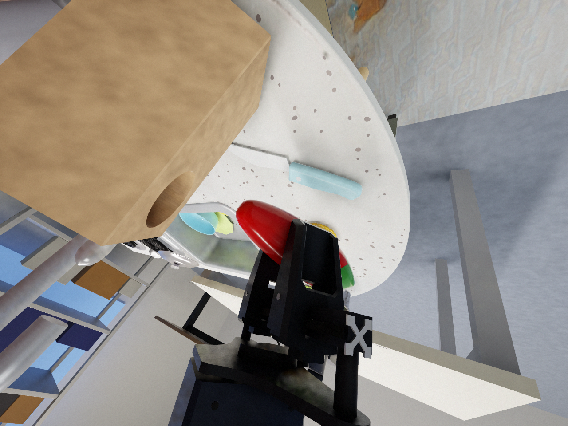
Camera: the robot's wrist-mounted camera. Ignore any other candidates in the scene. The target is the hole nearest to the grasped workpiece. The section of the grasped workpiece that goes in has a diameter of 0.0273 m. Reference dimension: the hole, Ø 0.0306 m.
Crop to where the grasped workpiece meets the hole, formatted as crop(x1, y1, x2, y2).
crop(70, 50, 380, 360)
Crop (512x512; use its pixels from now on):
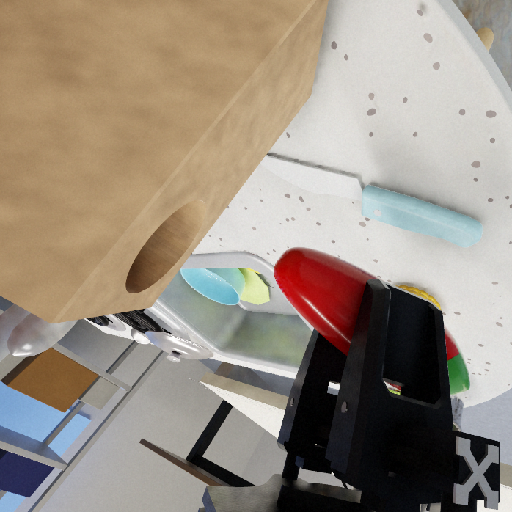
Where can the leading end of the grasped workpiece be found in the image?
(279, 257)
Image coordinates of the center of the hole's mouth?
(169, 246)
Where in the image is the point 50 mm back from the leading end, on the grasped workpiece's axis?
(394, 337)
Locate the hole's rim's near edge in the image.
(148, 239)
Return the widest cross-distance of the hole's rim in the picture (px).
118 px
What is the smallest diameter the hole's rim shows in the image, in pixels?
37 px
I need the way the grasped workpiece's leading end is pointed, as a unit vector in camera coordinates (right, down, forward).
[-0.78, -0.57, -0.27]
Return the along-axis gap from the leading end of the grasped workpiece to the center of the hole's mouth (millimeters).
25.2 mm
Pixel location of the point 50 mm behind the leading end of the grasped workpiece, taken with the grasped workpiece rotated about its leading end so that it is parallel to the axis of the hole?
(401, 339)
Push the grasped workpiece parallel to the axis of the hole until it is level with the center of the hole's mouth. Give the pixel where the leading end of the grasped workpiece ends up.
(210, 211)
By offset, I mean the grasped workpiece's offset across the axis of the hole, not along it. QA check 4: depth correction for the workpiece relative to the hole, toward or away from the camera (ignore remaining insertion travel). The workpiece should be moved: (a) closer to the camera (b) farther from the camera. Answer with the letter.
a
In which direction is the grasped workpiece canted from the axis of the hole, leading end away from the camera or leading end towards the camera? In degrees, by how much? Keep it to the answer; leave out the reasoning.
Towards, 7°
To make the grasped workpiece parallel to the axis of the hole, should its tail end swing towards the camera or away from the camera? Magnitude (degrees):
Towards, 7°
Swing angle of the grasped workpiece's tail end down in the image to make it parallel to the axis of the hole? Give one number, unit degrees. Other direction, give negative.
-1
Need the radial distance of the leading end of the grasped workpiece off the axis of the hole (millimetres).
18.0 mm
